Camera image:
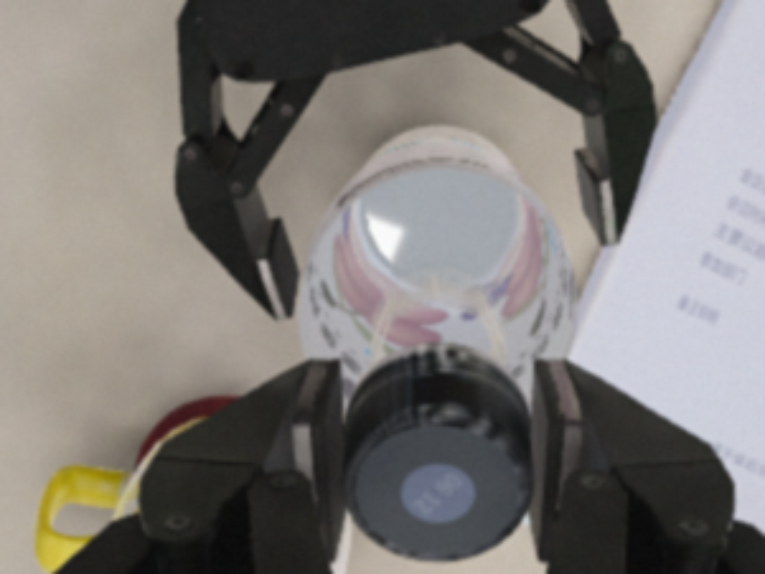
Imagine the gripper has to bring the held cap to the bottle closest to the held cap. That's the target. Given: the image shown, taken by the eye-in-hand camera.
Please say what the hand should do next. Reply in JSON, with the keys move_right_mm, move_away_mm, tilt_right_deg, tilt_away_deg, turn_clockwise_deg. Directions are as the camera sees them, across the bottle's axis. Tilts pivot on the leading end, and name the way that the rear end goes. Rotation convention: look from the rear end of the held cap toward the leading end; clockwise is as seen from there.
{"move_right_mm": 0.1, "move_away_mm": -5.1, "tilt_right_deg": 0, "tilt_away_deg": -11, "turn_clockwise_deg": 0}
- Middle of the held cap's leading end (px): x=437, y=422
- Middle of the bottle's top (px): x=437, y=362
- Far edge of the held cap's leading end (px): x=438, y=495
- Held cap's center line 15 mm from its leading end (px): x=437, y=473
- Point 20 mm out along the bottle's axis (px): x=438, y=399
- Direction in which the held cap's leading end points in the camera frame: [-0.03, -0.49, 0.87]
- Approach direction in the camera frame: [-0.03, -0.32, 0.95]
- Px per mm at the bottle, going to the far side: 5.0
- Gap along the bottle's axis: 17.5 mm
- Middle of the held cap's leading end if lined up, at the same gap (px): x=438, y=394
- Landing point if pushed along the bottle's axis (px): x=437, y=388
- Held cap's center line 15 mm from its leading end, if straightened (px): x=437, y=457
